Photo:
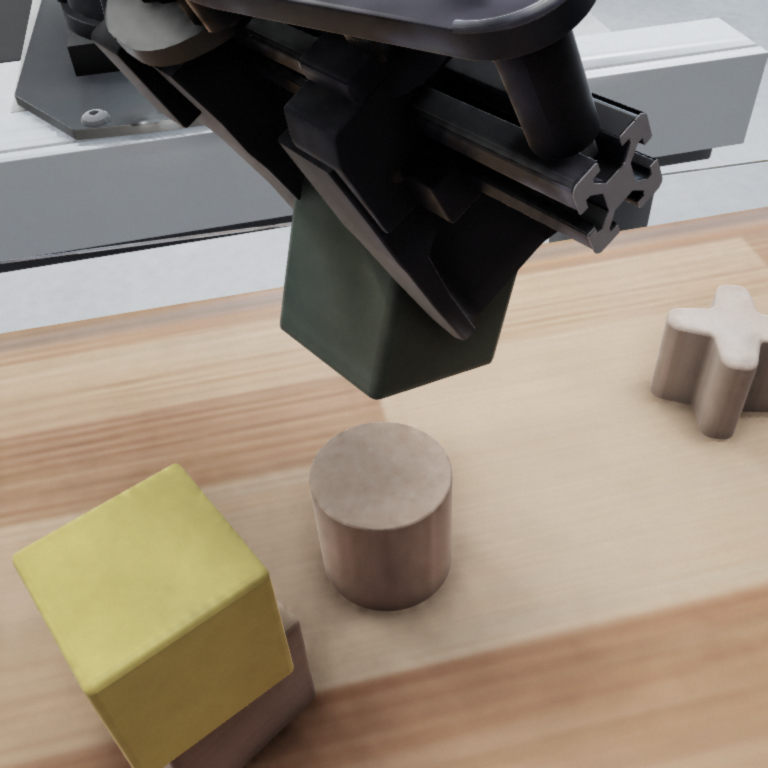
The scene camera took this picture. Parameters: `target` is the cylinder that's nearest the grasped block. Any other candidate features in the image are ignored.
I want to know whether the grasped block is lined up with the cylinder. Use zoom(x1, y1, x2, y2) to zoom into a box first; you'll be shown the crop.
zoom(270, 230, 680, 640)
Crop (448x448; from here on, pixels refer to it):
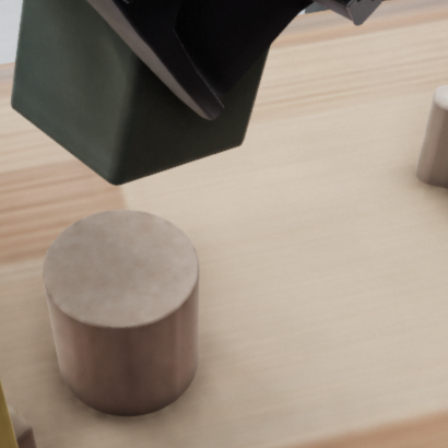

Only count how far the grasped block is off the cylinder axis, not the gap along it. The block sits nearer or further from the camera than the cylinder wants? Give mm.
Further, 1.7 mm.

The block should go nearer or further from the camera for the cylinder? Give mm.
Nearer, 1.7 mm.

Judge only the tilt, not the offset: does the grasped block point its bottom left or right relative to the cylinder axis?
left

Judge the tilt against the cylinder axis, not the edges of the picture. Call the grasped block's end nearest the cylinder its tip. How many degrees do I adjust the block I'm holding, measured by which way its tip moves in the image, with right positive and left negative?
12°

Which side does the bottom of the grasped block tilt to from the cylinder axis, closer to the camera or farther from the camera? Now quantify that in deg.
11 degrees closer

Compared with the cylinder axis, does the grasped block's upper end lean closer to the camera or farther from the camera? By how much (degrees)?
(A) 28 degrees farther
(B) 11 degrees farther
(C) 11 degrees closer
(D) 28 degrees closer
B

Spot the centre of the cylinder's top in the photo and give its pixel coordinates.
(120, 264)

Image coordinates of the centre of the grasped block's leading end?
(127, 125)

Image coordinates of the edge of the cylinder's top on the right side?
(199, 259)

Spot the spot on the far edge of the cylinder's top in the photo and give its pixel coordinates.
(117, 207)

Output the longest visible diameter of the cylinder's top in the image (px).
158

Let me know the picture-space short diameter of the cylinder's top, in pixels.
119

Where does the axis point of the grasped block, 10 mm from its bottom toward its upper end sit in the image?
(137, 69)

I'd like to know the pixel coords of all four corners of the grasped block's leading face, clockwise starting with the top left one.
(6, 104), (138, 73), (246, 145), (112, 189)

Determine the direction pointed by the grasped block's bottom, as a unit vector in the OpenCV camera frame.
[-0.16, 0.84, 0.52]

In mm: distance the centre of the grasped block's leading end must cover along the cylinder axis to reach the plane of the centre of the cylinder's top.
31.7 mm

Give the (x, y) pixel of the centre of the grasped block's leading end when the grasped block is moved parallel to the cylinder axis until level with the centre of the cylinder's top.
(134, 256)
